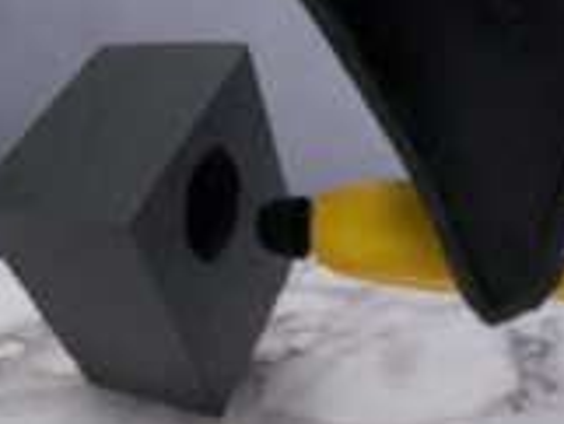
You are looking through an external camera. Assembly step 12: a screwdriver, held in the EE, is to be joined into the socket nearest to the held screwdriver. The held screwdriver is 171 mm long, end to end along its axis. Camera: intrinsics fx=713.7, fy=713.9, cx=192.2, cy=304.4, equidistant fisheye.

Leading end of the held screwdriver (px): (262, 226)
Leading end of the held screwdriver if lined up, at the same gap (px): (262, 211)
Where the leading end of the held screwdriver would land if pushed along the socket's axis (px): (214, 220)
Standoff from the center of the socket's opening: 10.6 mm
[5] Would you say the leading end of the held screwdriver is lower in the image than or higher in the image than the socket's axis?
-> Lower
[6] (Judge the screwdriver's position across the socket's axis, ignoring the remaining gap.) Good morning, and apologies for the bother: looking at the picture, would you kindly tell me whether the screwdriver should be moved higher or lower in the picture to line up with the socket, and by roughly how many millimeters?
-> Higher, by 3.0 mm
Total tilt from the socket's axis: 5°
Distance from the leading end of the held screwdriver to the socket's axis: 3.2 mm
